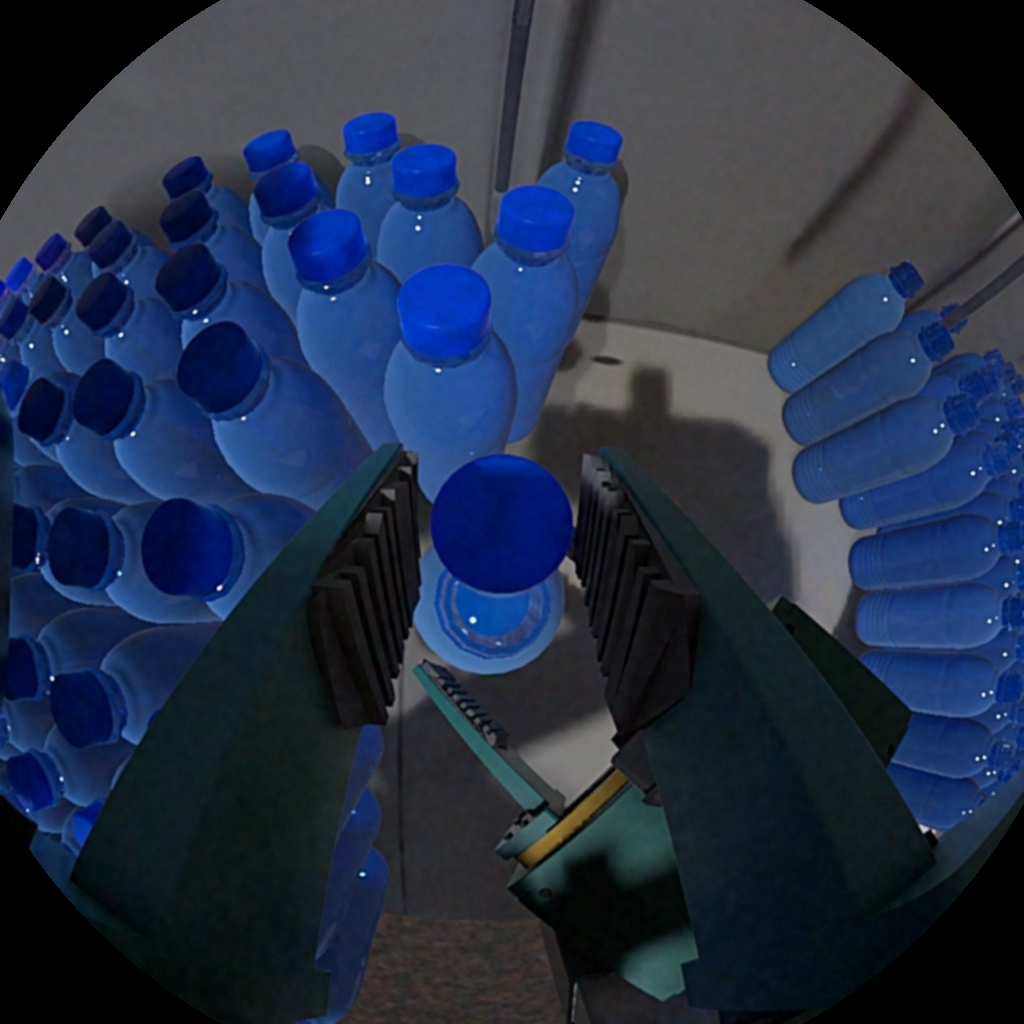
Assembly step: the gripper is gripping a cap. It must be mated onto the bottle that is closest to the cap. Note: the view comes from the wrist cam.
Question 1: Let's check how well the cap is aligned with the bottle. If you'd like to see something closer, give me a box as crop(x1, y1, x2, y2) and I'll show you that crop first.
crop(340, 280, 760, 700)
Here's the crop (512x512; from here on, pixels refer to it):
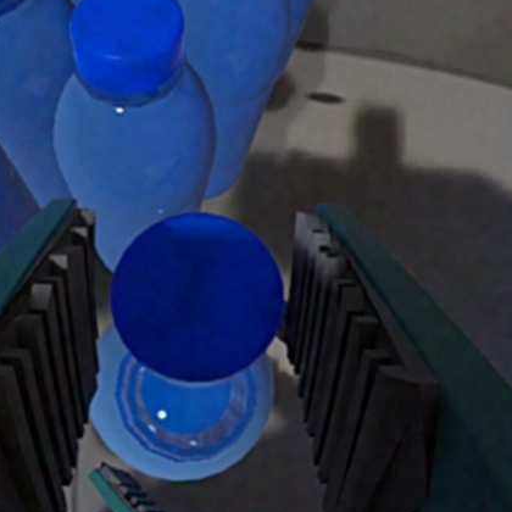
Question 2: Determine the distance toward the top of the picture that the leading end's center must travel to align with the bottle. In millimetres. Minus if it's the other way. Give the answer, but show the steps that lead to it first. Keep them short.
Leading end at x=197, y=308, bottle at x=192, y=392
Gap along the axis ≈ 2.2 mm
Pushed straight on, it lands at x=196, y=309
Its miss has a component of 83.0 px toward the top of the picture
Scale that way ≈ 5.37 px/mm
Offset = 83.0 / 5.37 = 15.5 mm
Final answer: -15.5
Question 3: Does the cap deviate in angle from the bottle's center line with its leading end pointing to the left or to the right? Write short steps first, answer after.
Leading end at x=197, y=308
10 mm back along its center line: x=197, y=297
If it were straight, that would be at x=201, y=299
The difference has a component of 4.1 px to the left
At about 6.11 px/mm, that's 4.1 / 6.11 = 0.7 mm
Its tail end leans asin(0.7 / 10) = 4° that way, so its leading end points to the right
Final answer: Right
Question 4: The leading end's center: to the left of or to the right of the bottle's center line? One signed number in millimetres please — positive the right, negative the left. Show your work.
Leading end at x=197, y=308, bottle at x=192, y=392
Gap along the axis ≈ 2.2 mm
Pushed straight on, it lands at x=196, y=309
Its miss has a component of 3.6 px to the right
Scale that way ≈ 5.38 px/mm
Offset = 3.6 / 5.38 = 0.7 mm
Final answer: +0.7
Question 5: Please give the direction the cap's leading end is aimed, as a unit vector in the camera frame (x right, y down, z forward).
[-0.03, 0.23, 0.97]
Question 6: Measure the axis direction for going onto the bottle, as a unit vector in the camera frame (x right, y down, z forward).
[-0.10, 0.19, 0.98]
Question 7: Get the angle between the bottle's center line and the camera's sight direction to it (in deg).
4°
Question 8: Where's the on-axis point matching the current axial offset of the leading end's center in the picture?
x=193, y=393
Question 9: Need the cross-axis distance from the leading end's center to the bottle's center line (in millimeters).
15.5 mm
